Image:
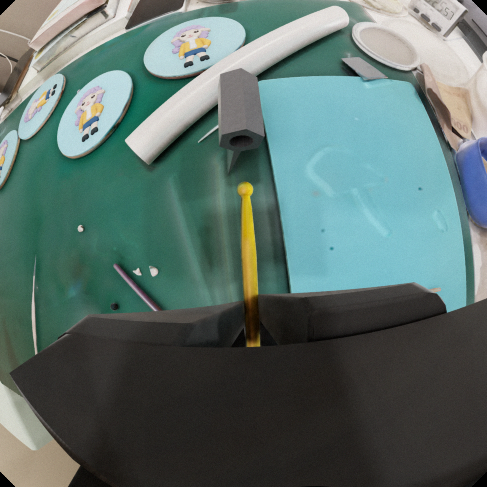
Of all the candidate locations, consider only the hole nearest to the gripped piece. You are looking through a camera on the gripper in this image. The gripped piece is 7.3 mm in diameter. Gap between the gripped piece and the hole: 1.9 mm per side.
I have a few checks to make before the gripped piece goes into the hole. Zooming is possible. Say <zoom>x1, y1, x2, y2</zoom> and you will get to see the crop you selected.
<zoom>160, 110, 300, 250</zoom>
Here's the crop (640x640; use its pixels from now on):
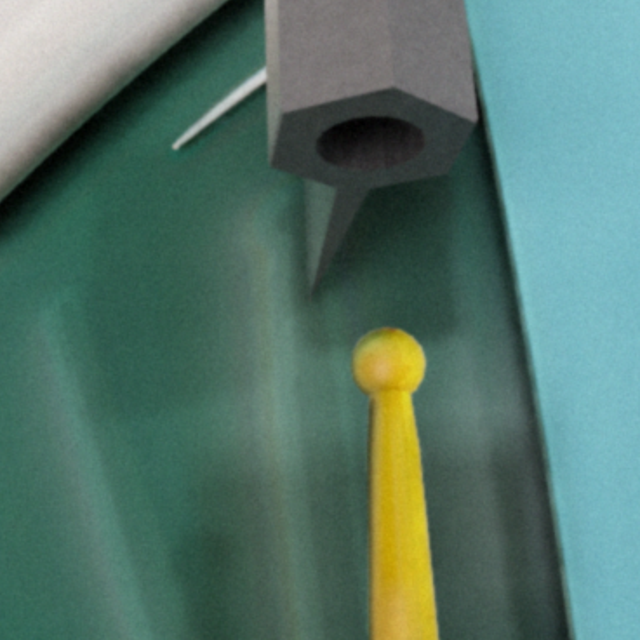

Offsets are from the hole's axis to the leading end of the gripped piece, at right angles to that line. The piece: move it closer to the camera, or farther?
Closer

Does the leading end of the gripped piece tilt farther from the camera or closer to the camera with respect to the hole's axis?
closer

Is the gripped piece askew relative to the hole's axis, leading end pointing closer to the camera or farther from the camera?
closer
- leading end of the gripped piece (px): [385, 328]
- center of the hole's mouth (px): [370, 144]
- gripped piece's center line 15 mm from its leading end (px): [394, 482]
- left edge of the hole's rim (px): [315, 148]
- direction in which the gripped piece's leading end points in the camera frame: [-0.06, -1.00, 0.03]
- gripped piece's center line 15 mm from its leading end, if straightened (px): [395, 481]
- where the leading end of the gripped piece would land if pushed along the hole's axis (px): [373, 152]
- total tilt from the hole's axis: 3°
